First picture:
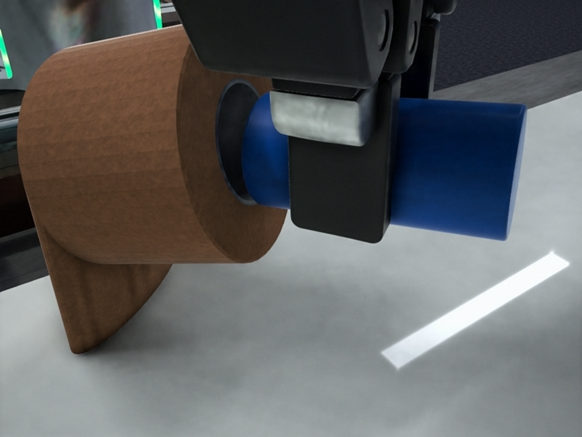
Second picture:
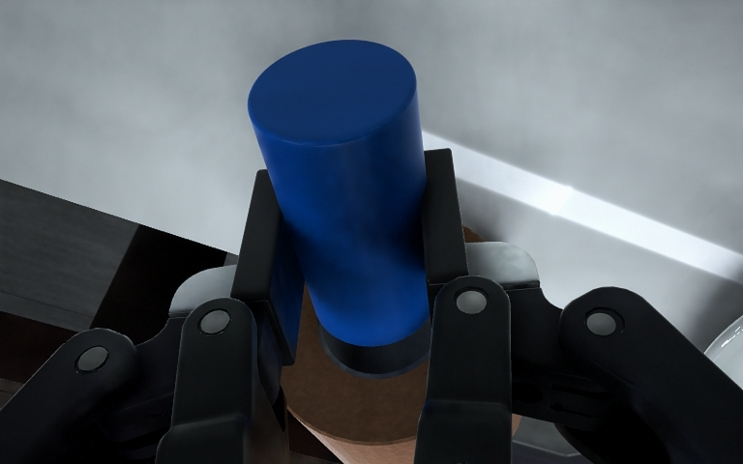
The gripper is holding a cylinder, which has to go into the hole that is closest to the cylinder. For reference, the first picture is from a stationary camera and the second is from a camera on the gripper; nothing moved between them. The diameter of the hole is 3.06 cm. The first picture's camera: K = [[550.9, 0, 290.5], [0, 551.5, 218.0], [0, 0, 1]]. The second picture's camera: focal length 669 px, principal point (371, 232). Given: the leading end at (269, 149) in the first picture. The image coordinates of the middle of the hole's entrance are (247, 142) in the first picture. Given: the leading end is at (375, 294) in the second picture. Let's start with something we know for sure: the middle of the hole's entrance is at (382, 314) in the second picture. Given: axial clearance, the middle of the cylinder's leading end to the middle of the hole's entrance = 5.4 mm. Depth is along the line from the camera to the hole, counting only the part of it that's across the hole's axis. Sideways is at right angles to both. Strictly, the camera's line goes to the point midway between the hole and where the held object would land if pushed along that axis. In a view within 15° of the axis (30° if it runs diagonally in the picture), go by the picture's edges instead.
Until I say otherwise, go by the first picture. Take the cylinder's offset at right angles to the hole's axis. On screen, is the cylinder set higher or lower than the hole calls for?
lower
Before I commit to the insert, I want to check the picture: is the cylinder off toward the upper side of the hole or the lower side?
It's off toward the lower side in the picture.
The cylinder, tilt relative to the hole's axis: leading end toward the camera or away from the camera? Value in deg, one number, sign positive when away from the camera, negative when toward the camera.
+3
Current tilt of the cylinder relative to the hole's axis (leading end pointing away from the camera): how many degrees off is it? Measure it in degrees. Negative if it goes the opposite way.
+3
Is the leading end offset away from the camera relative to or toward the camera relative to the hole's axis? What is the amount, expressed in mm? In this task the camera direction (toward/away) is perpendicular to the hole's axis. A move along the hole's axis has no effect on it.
away, 1.2 mm
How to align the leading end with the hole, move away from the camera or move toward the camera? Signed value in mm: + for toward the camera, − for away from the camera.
+1.2
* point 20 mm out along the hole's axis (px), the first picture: (319, 135)
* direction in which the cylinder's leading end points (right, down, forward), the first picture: [-0.90, -0.14, 0.41]
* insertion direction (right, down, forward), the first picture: [-0.92, 0.04, 0.38]
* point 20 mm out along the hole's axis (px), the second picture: (360, 273)
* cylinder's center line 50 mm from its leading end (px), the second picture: (340, 132)
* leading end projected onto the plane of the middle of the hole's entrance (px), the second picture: (380, 304)
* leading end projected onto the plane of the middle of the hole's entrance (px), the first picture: (250, 150)
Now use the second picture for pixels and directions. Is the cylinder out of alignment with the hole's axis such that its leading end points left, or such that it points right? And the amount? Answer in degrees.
left, 9°
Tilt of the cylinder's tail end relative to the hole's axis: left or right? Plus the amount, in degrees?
right, 9°
